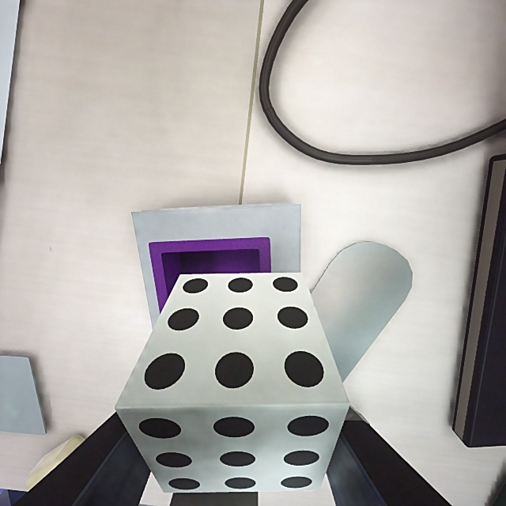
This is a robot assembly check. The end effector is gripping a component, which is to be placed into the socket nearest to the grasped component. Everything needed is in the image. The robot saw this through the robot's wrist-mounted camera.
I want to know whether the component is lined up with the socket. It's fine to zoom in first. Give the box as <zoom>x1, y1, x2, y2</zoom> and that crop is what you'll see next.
<zoom>140, 206, 440, 506</zoom>
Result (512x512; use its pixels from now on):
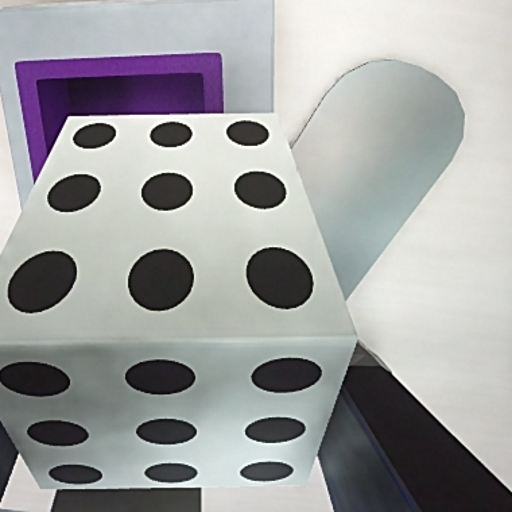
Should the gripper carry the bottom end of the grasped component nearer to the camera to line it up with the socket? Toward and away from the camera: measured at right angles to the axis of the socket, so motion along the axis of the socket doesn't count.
no
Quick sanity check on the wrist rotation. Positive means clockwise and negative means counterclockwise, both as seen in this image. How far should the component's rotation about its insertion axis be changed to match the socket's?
-2.0°
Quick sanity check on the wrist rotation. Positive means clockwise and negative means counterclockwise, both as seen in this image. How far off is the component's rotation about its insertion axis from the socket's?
2.0°
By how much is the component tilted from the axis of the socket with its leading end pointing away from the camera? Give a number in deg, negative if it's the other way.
-13.6
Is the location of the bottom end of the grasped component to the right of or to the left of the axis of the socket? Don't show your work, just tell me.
right
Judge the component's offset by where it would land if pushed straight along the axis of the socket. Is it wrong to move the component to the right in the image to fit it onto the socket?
Yes
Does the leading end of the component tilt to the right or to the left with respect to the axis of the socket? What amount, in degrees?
left, 5.2°
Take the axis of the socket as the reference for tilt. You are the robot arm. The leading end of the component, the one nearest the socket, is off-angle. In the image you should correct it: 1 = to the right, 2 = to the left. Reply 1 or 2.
1
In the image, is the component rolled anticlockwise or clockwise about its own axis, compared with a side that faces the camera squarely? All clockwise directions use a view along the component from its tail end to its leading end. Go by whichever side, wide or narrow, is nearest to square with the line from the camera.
anticlockwise
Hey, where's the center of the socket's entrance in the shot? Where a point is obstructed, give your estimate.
(126, 153)
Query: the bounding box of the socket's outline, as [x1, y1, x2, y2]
[35, 72, 209, 226]
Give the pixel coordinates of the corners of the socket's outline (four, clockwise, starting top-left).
(35, 79), (203, 72), (209, 221), (58, 226)
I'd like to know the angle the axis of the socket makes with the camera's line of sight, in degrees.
27.4°
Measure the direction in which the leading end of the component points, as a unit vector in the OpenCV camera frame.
[-0.01, -0.48, 0.88]
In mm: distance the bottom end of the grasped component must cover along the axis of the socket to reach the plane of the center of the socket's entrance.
28.3 mm
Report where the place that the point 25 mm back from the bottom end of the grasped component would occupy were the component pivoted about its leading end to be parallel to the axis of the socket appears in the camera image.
(170, 245)
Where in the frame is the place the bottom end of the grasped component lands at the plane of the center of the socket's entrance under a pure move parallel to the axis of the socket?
(181, 150)
